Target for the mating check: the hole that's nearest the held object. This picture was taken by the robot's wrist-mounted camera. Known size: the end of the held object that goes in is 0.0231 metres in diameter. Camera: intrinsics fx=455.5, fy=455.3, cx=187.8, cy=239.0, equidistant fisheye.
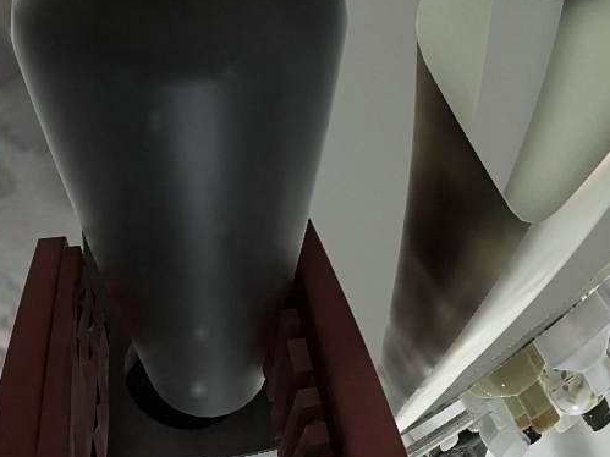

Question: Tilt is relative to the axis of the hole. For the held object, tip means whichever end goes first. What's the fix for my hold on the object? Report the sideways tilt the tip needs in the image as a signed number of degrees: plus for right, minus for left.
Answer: -9°
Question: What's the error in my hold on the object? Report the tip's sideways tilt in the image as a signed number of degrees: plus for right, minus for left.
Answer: 9°
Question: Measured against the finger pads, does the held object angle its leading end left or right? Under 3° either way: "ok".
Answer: ok
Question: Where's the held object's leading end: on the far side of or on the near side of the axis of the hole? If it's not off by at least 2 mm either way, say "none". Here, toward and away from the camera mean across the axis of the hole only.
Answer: none
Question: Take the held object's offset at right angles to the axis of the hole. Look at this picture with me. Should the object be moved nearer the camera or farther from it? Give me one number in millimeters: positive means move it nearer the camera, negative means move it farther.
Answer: +1 mm
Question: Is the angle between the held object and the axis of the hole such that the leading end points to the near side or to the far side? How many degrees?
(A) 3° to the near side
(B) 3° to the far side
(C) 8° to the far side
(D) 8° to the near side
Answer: C
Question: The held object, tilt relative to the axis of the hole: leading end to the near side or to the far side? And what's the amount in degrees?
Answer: Far side, 8°
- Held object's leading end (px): x=208, y=360
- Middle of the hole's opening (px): x=186, y=369
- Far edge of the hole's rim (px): x=206, y=320
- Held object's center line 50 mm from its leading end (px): x=195, y=183
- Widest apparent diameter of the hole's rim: 124 px
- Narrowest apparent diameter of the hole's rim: 111 px
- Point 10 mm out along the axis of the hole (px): x=194, y=348
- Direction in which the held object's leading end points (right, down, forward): [0.06, 0.57, 0.82]
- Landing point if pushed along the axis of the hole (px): x=204, y=369
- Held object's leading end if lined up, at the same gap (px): x=189, y=360
